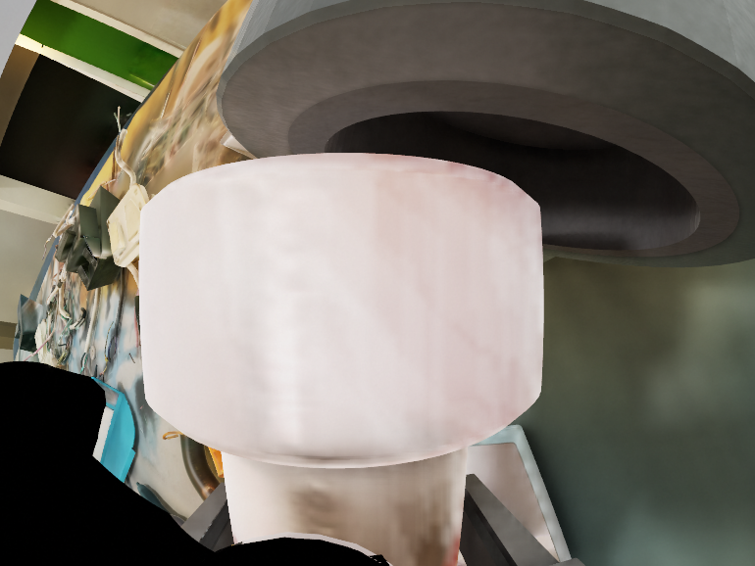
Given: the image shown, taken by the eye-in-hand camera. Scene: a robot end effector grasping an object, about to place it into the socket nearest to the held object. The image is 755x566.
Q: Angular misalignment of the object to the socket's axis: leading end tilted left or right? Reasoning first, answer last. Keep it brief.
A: Leading end at (340,207)
50 mm back along its center line: (344,459)
If it were straight, that would be at (283,451)
The difference has a component of 60.8 px right
At about 4.97 px/mm, that's 60.8 / 4.97 = 12.2 mm
Its back end leans asin(12.2 / 50) = 14° that way, so its leading end points left
=> Left
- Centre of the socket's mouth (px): (509,203)
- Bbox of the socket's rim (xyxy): [324, 111, 699, 249]
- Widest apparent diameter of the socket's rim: 381 px
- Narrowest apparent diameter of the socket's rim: 119 px
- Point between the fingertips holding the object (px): (348,510)
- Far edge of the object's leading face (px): (361,229)
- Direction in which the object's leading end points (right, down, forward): [-0.01, -1.00, 0.05]
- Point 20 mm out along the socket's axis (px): (488,303)
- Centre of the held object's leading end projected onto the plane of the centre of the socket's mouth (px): (350,165)
